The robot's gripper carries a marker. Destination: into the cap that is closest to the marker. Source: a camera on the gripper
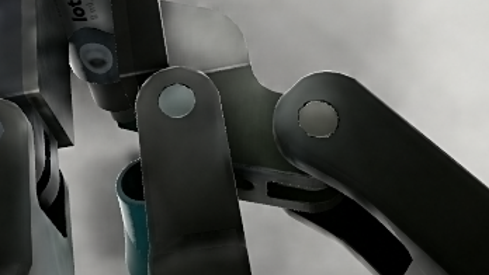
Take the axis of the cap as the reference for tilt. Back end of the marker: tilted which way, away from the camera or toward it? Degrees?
Toward the camera, 12°
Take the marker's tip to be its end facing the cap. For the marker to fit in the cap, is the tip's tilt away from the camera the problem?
Yes
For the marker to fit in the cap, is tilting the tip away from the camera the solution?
No
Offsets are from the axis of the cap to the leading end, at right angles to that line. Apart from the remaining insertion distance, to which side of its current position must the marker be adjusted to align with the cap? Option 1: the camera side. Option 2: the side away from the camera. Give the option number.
1
